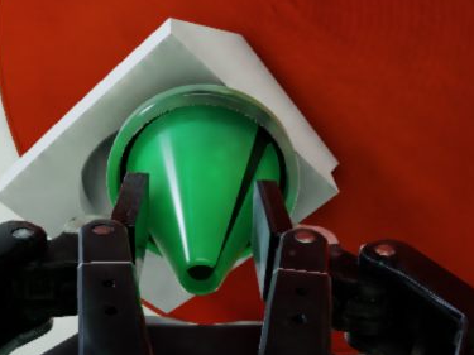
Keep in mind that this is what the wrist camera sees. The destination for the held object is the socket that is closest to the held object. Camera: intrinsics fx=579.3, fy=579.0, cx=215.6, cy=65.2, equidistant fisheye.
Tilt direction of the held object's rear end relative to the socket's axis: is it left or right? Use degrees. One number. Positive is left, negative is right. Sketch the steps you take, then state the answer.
Leading end at (203, 174)
50 mm back along its center line: (201, 242)
If it were straight, that would be at (216, 269)
The difference has a component of 13.3 px left
At about 3.35 px/mm, that's 13.3 / 3.35 = 4.0 mm
Its rear end leans asin(4.0 / 50) = 5° that way, so its leading end points right
=> 5

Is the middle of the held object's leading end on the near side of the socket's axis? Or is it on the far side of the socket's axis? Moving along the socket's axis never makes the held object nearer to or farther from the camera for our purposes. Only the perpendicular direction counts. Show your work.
Leading end at (203, 174), socket at (167, 194)
Gap along the axis ≈ 8.7 mm
Pushed straight in, it lands at (201, 160)
Its miss has a component of 30.9 px to the near side
Scale that way ≈ 2.04 px/mm
Offset = 30.9 / 2.04 = 15.1 mm
=> near side

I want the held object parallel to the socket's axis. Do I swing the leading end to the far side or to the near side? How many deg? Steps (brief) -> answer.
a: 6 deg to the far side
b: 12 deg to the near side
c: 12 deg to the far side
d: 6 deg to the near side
Leading end at (203, 174)
50 mm back along its center line: (201, 242)
If it were straight, that would be at (216, 269)
The difference has a component of 24.8 px to the near side
At about 2.36 px/mm, that's 24.8 / 2.36 = 10.5 mm
Its rear end leans asin(10.5 / 50) = 12° that way, so its leading end points to the far side
=> b

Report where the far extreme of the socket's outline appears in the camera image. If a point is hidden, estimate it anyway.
(175, 258)

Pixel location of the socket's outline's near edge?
(159, 118)

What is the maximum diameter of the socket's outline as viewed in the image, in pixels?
177

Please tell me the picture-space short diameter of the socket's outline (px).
139

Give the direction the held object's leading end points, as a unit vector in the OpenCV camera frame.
[-0.01, -0.23, 0.97]

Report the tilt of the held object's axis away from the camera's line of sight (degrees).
24
